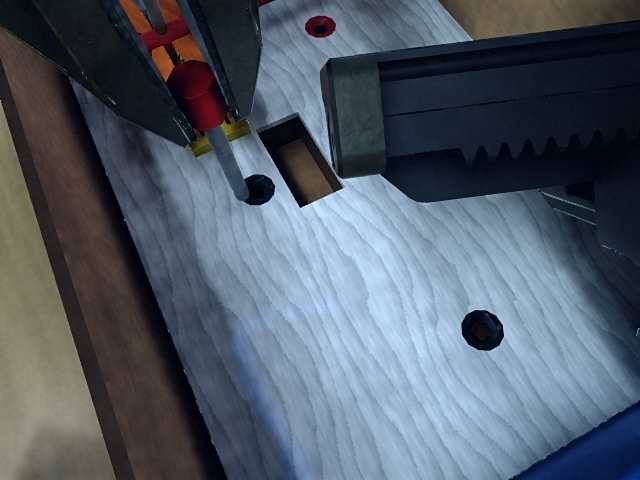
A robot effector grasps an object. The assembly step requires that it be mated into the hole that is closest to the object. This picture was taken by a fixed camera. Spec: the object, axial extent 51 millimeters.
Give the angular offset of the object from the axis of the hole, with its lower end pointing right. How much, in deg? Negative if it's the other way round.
3

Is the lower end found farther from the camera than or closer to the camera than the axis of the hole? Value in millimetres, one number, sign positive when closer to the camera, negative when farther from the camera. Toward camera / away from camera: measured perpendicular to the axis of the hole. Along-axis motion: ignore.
2.1

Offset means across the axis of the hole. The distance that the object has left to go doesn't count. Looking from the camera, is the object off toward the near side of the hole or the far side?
Near side

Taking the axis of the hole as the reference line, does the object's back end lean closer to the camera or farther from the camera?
closer

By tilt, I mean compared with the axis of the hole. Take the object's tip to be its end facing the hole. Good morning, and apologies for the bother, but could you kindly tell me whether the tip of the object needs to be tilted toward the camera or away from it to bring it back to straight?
Toward
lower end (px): (244, 198)
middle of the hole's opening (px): (256, 189)
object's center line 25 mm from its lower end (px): (223, 151)
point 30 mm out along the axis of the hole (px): (238, 120)
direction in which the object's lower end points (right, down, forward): [0.06, 0.36, 0.93]

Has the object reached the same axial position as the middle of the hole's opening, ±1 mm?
yes
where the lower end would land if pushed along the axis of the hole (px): (244, 199)
